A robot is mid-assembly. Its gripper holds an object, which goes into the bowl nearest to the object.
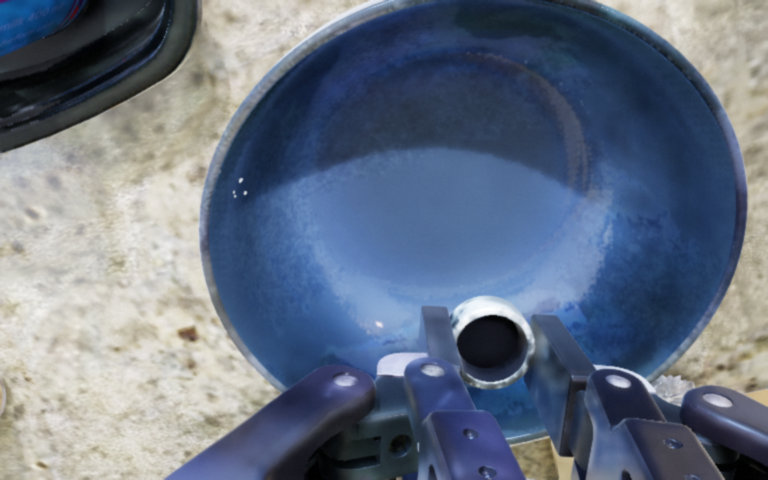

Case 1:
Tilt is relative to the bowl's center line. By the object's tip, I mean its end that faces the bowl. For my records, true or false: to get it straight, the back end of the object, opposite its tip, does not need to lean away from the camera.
False
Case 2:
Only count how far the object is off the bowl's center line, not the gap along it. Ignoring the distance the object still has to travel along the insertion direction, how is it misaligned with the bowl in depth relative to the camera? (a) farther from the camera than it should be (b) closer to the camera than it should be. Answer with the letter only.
a
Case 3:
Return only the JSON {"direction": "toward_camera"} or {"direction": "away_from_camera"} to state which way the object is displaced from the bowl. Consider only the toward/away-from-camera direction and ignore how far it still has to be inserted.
{"direction": "away_from_camera"}
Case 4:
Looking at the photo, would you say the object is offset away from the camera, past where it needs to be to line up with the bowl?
Yes
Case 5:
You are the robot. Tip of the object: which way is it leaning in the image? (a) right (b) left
b
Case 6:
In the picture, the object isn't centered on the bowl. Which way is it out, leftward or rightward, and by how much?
Rightward, 2 mm
